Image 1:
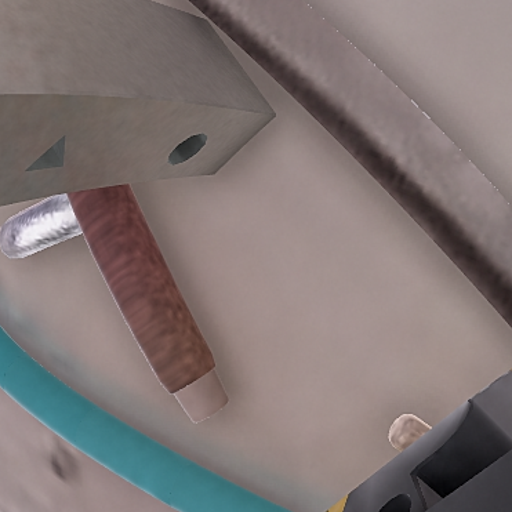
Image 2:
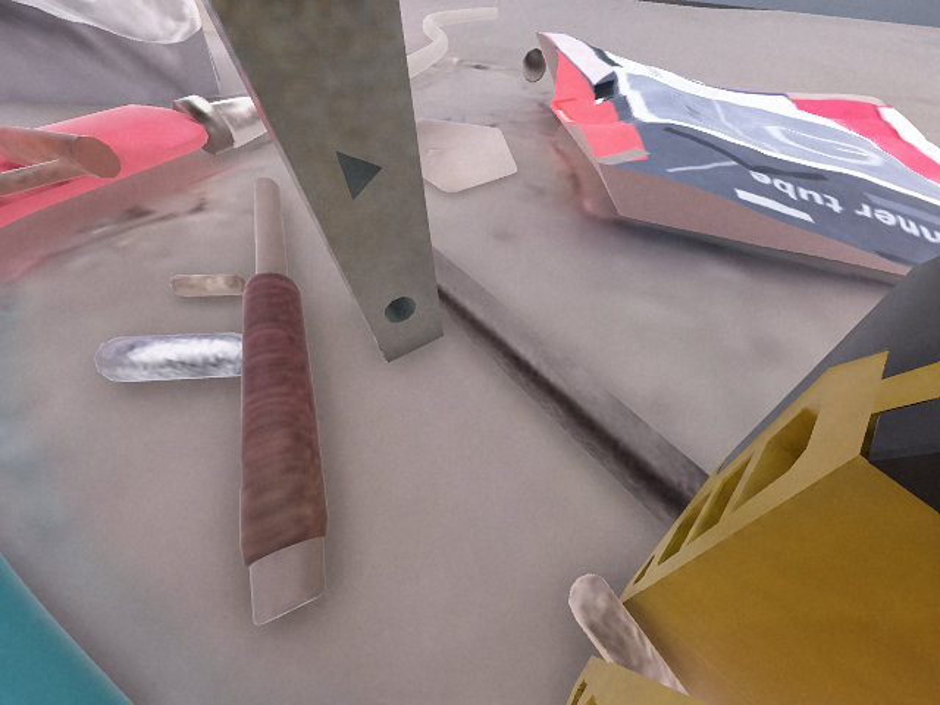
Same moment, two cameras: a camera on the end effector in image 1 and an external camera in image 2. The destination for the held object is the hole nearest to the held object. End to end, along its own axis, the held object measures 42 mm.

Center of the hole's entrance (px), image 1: [187, 149]
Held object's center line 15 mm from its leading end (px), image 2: [639, 666]
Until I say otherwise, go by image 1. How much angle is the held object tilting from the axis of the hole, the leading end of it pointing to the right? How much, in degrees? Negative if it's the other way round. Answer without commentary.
-17
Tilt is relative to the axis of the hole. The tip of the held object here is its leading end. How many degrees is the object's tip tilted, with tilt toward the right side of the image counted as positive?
-17°
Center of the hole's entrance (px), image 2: [400, 310]
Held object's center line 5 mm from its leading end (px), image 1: [415, 438]
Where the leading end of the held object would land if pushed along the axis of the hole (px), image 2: [404, 314]
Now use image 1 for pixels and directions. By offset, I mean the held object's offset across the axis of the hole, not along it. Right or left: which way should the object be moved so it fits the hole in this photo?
left
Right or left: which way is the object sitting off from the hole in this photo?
right
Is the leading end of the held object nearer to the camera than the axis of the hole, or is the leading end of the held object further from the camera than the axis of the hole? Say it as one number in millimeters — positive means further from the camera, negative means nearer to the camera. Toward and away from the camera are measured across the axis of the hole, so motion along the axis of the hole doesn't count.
1.8
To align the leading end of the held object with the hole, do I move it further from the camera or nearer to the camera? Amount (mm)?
Nearer, 1.8 mm
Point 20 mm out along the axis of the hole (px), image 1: [238, 223]
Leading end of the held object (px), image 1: [398, 427]
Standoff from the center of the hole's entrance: 73.0 mm
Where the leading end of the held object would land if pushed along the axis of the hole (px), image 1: [196, 147]
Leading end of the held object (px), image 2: [584, 590]
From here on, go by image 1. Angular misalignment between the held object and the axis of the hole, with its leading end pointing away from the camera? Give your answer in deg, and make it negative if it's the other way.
-16
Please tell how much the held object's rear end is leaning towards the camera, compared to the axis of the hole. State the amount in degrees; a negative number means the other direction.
-16
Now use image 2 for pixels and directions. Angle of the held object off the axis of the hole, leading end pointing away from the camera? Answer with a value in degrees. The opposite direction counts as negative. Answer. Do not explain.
-23
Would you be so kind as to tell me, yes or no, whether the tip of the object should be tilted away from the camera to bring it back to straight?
Yes
